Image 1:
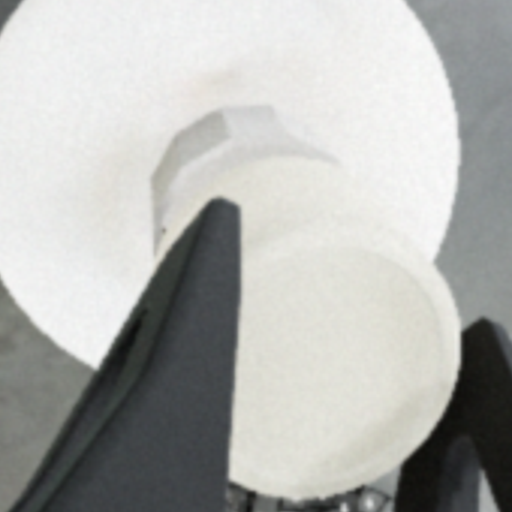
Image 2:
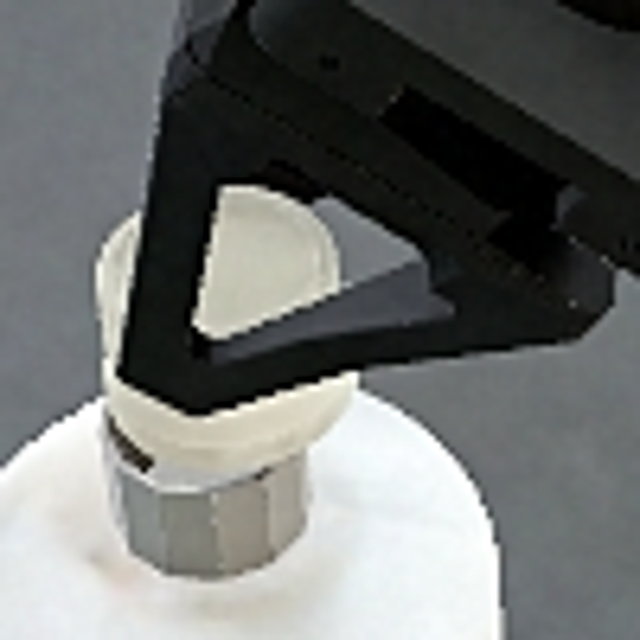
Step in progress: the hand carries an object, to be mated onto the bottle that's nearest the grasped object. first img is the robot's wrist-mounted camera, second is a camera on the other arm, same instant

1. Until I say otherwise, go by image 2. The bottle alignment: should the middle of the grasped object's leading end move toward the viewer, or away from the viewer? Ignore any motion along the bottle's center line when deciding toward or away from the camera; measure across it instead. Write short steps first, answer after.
Image 2: leading end at [234, 383], bottle at [201, 419]
Image 1: leading end at [285, 286], bottle at [261, 238]
Let g be the gap along the axis, d the offset away from image 2's camera, and s the offset to the right in image 2
s ≈ 5.8 mm
In image 2 it looks 5.0 mm out along the axis: 0.7 g + 0.72 d - 0.01 s = 5.0
In image 1 it looks 0.7 mm across the axis (right is positive): 0.82 d - 0.57 s = 0.7
Solving: g = 2.2 mm, d = 4.9 mm
Answer: Toward
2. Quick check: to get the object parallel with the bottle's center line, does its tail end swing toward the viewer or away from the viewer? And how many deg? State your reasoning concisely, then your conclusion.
If it were straight, the object would be seen about 45° from end-on
It's seen about 46° from end-on
Its tail end leans 46 - 45 = 1° away from the viewer, so its leading end points toward the viewer
Answer: 1° toward
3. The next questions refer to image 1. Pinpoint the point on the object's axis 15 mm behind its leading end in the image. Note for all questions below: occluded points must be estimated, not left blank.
[305, 330]
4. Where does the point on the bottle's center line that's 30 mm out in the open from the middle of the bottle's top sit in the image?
[297, 329]
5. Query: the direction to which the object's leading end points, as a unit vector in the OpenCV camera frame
[-0.25, -0.18, 0.95]
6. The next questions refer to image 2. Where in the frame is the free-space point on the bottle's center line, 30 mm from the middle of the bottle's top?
[183, 278]
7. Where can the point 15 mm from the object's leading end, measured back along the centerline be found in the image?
[224, 312]
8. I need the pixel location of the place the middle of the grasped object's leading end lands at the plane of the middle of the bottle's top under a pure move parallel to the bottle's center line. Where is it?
[235, 392]
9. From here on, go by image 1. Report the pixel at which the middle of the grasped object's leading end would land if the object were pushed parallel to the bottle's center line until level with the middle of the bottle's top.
[283, 280]
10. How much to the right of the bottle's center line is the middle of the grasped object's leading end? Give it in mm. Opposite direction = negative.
0.7
